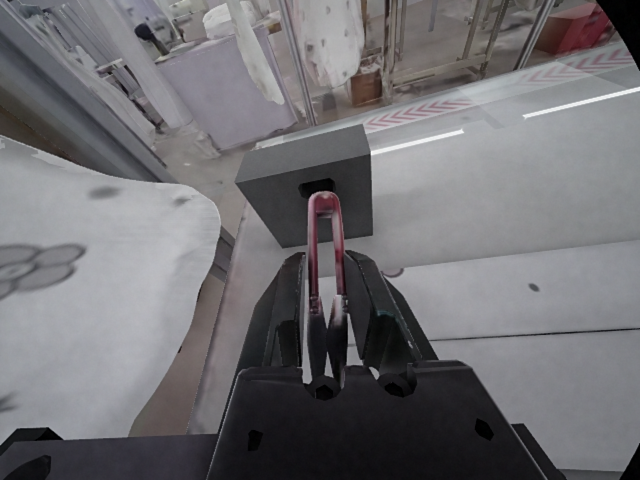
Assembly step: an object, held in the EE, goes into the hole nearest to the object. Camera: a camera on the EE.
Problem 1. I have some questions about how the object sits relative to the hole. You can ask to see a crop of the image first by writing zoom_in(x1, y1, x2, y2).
zoom_in(250, 140, 430, 320)
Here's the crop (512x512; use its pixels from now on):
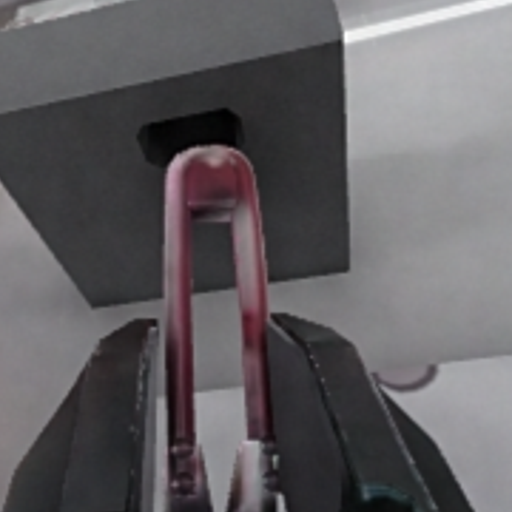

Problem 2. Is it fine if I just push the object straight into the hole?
Not yet. Swing the object's tail end 11 deg towards the camera, pivoting on its leading end. Turn it 13 deg counterclockwise, as seen from its tail end. Shift the object 4 mm left and 3 mm away from the camera. Then slide it straight in.

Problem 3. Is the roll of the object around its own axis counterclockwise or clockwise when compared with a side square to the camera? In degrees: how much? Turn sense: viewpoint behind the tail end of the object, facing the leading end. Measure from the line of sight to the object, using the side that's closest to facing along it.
clockwise, 3 deg

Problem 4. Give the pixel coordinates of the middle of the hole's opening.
(191, 139)

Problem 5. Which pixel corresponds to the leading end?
(209, 152)

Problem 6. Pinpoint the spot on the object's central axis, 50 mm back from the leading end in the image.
(218, 374)

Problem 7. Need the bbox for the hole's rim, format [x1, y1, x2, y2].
[136, 107, 245, 168]

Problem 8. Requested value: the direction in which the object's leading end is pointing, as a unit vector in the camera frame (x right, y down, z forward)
[-0.02, -0.91, 0.41]

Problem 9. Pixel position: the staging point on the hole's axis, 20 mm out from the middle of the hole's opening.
(191, 202)

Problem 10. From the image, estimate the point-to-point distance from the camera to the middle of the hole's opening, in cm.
13.5 cm

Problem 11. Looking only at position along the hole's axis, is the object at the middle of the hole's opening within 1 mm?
no

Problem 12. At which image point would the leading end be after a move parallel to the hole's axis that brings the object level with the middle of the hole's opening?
(208, 129)

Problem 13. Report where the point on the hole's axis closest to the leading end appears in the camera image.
(191, 162)
